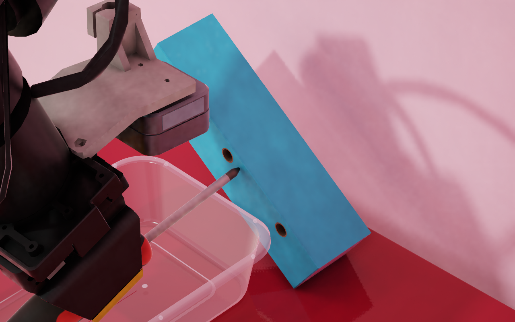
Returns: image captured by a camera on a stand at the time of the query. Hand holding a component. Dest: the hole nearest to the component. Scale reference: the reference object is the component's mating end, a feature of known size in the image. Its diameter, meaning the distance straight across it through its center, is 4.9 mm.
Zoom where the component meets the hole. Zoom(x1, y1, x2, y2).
zoom(180, 130, 280, 230)
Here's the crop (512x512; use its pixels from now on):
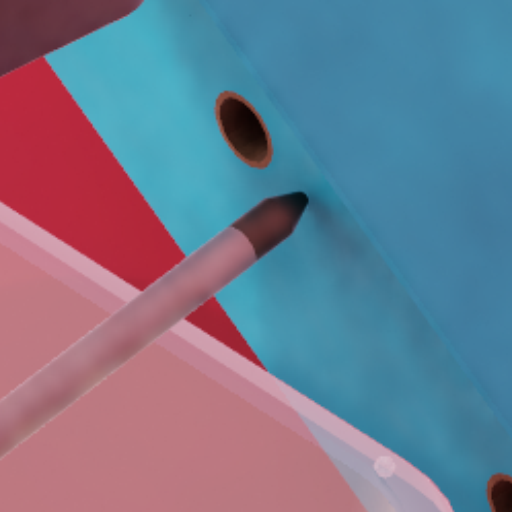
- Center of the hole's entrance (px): [243, 130]
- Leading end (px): [304, 196]
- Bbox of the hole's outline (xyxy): [219, 98, 267, 162]
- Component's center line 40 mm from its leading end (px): [22, 413]
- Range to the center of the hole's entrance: 88.1 cm
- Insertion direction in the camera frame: [0.73, -0.45, 0.51]
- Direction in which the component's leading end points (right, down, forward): [0.72, -0.55, 0.43]
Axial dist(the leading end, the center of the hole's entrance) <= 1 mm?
Yes
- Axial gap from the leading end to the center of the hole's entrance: 0.6 mm
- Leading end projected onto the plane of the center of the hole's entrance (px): [308, 193]
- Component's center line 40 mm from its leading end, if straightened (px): [15, 375]
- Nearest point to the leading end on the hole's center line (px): [239, 132]
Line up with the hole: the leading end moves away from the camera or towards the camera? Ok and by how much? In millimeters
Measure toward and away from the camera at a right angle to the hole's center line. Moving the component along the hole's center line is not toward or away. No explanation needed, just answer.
Away, 4.7 mm
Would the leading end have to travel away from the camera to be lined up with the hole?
Yes
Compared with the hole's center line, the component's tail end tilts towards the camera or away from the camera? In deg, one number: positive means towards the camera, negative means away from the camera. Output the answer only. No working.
-5
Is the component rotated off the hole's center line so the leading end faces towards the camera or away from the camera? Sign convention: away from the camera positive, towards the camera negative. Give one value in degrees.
-5
